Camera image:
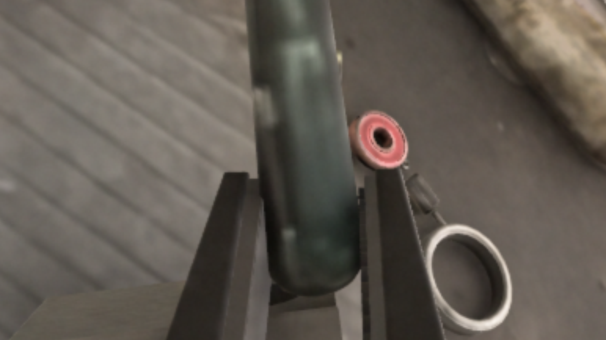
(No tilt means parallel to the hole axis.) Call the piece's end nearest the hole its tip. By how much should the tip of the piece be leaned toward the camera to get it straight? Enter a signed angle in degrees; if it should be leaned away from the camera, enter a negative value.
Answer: 20°

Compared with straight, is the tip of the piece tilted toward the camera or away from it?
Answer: The tip is tilted 20° away from the camera.

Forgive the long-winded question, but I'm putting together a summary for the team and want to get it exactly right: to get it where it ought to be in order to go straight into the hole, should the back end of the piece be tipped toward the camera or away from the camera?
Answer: Away

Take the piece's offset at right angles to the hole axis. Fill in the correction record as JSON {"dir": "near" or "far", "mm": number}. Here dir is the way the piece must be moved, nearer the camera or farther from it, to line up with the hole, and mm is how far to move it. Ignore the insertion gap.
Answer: {"dir": "far", "mm": 8.1}

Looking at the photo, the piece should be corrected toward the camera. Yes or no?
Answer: No

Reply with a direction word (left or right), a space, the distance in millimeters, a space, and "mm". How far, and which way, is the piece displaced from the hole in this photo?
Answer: right 14.1 mm

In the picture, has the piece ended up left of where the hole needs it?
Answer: No
